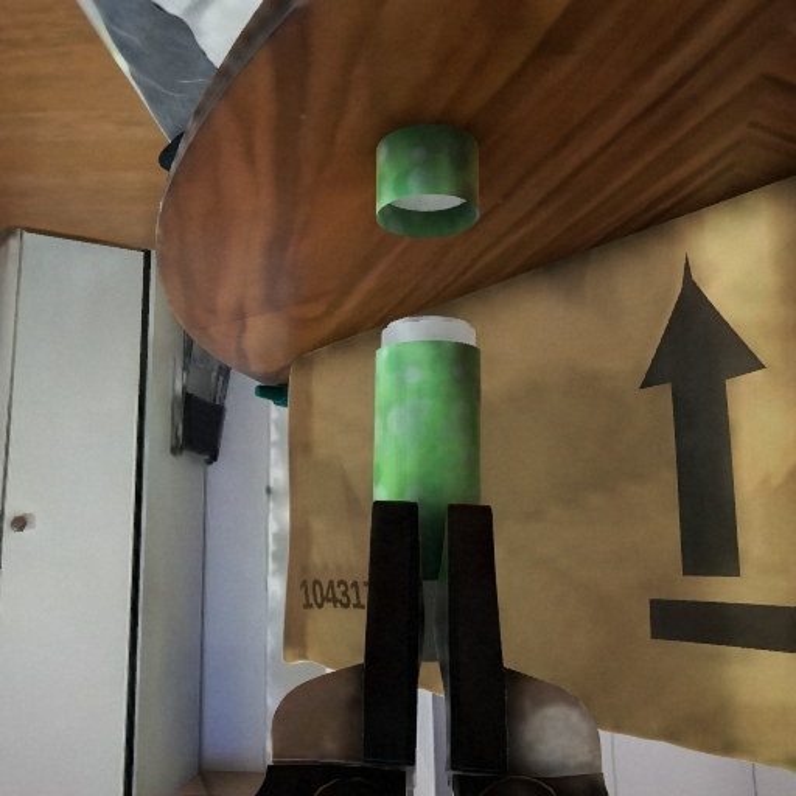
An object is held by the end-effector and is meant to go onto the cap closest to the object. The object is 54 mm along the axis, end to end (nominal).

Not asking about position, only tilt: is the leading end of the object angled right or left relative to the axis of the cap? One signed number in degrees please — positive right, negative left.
0.4

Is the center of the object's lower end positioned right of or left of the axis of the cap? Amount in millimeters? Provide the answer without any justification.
0.1 mm left

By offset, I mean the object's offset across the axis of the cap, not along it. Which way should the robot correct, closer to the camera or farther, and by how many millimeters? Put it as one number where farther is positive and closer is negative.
-2.0 mm

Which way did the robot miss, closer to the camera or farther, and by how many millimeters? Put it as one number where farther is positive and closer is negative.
+2.0 mm

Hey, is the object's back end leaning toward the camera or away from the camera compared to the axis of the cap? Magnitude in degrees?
1.1° away

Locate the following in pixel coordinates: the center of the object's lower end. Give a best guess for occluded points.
[428, 326]

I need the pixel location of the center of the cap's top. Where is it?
[427, 192]

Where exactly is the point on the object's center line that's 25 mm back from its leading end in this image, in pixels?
[428, 471]

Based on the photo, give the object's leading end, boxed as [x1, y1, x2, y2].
[381, 313, 474, 338]

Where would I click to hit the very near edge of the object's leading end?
[428, 313]

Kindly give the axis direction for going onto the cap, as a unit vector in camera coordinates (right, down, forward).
[0.00, -0.98, 0.19]

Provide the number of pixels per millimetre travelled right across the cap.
5.7

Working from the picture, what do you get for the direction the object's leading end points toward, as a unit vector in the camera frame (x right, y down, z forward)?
[0.01, -0.98, 0.17]

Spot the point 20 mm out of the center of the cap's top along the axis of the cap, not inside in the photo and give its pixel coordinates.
[428, 300]

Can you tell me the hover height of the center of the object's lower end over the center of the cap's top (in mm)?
24.1

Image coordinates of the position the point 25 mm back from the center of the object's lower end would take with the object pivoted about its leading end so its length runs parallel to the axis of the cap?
[429, 471]

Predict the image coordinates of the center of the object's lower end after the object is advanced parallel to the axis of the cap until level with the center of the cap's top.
[427, 197]
